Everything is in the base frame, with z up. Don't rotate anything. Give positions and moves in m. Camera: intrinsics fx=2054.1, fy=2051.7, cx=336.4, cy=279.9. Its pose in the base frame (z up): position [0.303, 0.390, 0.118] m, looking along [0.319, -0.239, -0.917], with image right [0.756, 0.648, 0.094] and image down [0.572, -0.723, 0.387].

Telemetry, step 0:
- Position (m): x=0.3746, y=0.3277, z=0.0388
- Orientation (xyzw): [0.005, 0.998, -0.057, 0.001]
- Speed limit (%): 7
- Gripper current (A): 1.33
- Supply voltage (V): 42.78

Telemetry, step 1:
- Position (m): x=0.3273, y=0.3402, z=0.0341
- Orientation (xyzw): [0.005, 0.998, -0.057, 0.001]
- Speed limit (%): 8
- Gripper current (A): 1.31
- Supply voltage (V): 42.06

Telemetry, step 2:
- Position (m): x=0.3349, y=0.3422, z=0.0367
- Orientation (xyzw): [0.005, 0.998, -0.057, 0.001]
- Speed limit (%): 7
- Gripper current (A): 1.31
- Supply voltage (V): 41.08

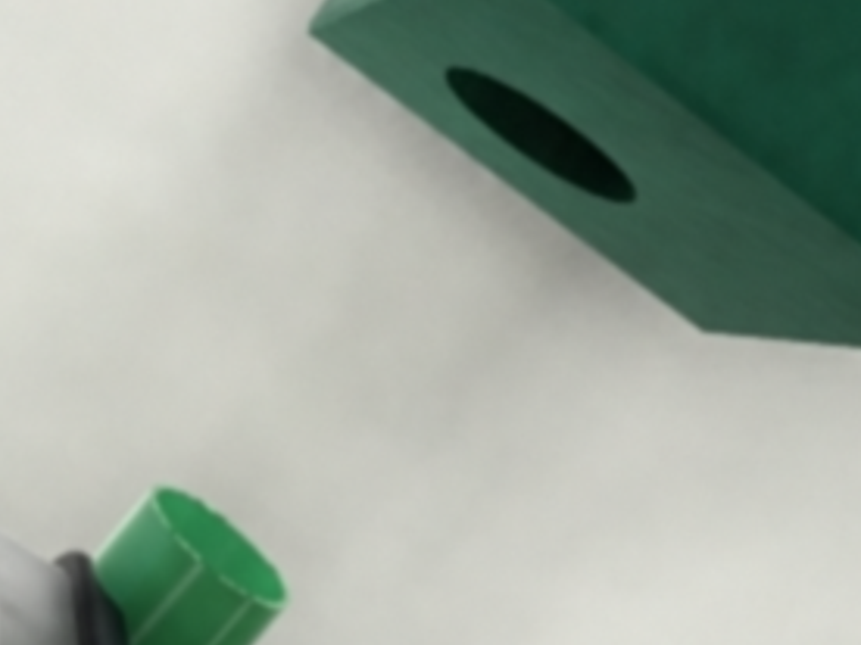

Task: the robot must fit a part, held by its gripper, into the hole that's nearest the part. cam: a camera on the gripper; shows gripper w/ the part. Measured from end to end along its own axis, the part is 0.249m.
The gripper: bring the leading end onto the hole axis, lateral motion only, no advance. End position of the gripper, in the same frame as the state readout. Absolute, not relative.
x=0.3354, y=0.3431, z=0.0390

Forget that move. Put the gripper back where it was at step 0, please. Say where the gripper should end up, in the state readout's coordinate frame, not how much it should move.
x=0.3746, y=0.3277, z=0.0388
